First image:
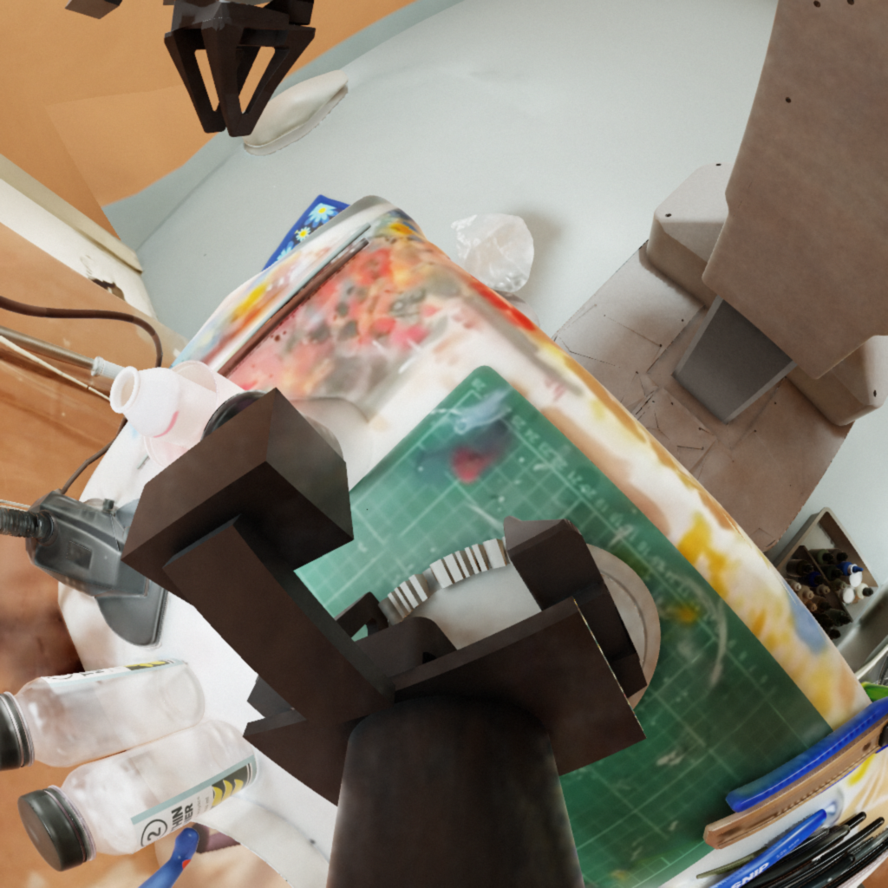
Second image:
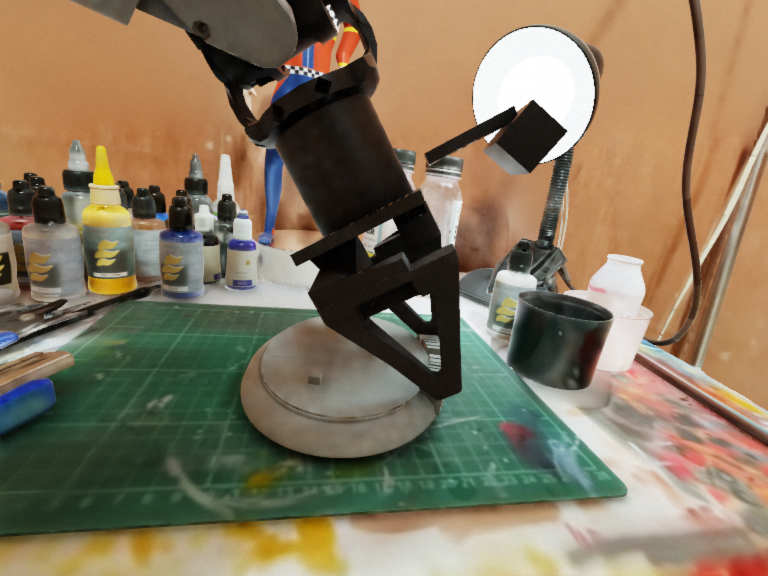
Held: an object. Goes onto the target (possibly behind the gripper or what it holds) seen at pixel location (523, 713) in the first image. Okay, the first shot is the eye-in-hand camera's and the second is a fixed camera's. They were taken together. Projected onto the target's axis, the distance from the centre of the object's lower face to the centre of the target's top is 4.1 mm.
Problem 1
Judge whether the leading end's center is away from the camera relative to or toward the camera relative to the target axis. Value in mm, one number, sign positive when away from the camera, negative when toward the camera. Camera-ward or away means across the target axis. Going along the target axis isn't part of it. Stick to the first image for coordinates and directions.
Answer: -22.7

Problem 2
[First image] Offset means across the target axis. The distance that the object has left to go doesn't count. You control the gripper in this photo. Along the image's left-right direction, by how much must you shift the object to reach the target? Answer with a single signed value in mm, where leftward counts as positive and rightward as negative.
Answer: -15.4 mm

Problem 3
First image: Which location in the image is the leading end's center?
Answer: (505, 668)

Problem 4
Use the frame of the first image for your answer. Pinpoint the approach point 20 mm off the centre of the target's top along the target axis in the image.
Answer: (520, 728)

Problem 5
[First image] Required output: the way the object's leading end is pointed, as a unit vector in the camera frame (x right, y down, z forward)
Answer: [0.26, 0.21, 0.94]

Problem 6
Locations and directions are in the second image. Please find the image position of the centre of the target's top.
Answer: (307, 368)

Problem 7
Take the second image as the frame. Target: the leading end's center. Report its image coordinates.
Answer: (347, 372)

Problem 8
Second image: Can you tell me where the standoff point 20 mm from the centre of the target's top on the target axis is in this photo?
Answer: (309, 340)

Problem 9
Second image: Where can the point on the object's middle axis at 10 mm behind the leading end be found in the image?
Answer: (349, 357)

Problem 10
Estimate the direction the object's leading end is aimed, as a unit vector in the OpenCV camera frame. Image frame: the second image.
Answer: [-0.12, 0.95, 0.27]

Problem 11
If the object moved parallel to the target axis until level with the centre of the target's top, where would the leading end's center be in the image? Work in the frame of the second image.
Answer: (347, 377)

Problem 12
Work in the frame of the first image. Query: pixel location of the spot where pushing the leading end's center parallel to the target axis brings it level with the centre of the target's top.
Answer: (506, 665)

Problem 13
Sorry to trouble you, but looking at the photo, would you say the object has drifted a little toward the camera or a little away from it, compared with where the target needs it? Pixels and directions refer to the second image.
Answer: toward

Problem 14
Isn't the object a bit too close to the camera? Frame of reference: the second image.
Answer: Yes
